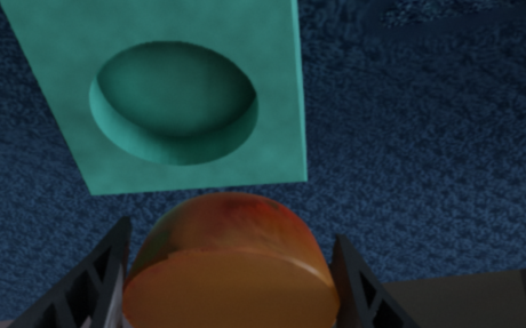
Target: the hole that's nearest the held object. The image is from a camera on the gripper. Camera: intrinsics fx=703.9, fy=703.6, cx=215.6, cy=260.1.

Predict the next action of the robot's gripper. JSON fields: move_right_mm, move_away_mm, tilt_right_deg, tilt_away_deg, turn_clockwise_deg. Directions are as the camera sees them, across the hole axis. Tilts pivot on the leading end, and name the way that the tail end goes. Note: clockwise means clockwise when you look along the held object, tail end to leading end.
{"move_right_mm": -14.0, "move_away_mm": 2.6, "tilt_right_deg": 0, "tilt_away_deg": 1, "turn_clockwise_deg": 0}
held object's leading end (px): (231, 239)
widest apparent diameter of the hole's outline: 170 px
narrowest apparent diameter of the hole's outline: 123 px
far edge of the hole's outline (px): (173, 165)
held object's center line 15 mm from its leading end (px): (229, 305)
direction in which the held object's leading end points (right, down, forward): [0.04, -0.82, 0.57]
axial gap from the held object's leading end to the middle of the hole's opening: 37 mm
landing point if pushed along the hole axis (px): (236, 105)
